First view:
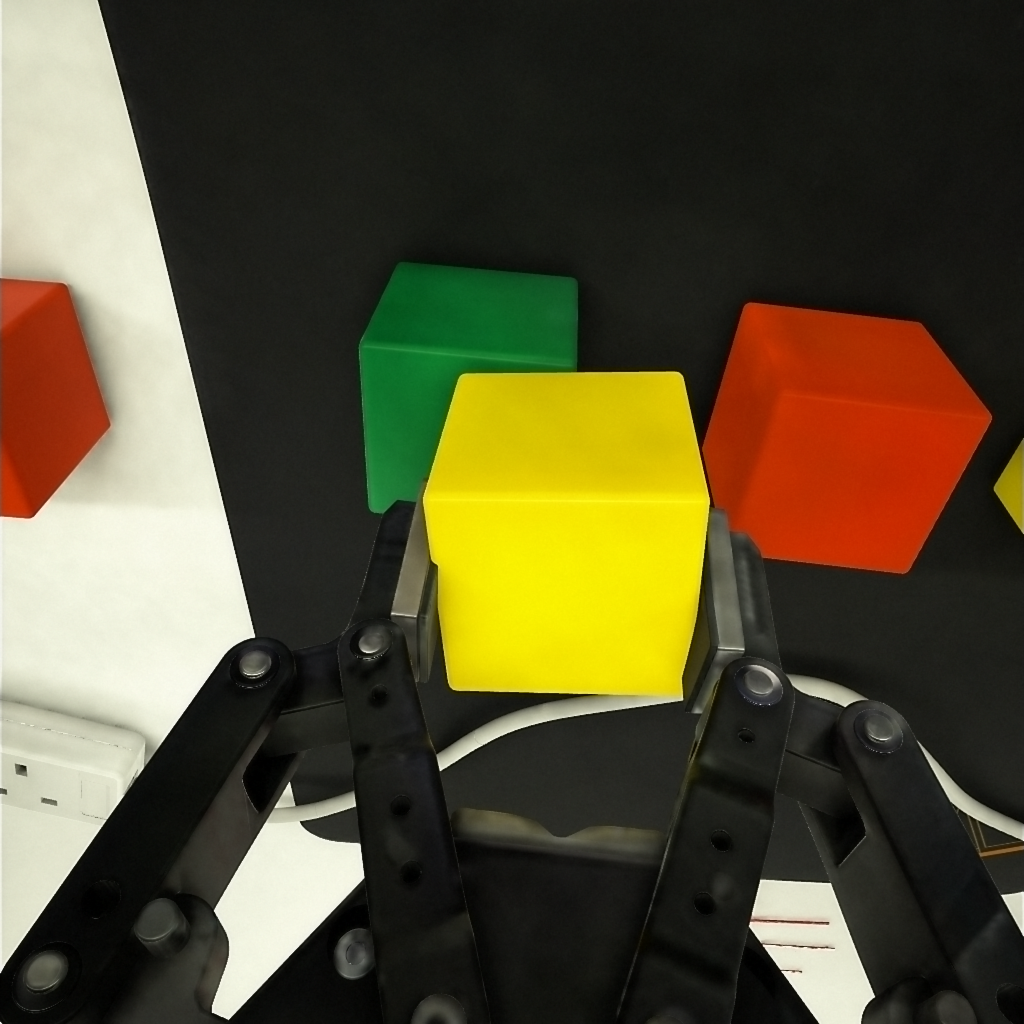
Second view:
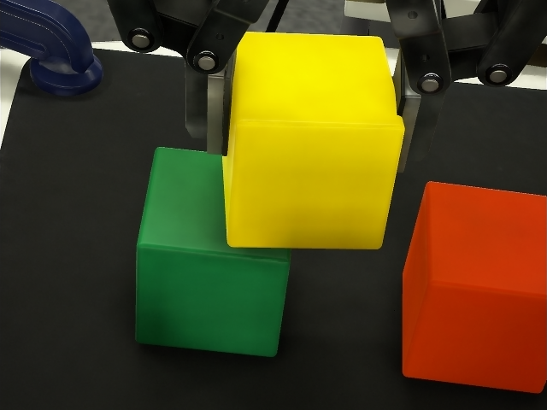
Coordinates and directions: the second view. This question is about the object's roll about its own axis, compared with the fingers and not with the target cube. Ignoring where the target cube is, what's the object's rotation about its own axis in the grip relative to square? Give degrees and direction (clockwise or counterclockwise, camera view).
6.6° counterclockwise
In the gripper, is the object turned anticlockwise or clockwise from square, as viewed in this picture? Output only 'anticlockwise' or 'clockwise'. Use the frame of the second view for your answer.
anticlockwise
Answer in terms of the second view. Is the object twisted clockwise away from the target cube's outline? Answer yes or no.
No
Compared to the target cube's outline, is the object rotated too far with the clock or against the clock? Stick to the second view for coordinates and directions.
against
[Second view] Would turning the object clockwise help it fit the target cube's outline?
Yes.
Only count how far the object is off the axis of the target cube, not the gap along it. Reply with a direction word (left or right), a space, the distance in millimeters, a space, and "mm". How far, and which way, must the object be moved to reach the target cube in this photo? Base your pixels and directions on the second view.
left 25.9 mm
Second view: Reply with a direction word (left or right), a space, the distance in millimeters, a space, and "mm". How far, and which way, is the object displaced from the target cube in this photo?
right 25.9 mm
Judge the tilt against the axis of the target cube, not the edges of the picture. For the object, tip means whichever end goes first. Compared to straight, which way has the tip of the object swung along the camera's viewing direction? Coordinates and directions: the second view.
Toward the camera
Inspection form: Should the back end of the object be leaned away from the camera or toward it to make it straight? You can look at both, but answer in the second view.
The back end should be leaned 3.0° toward the camera.
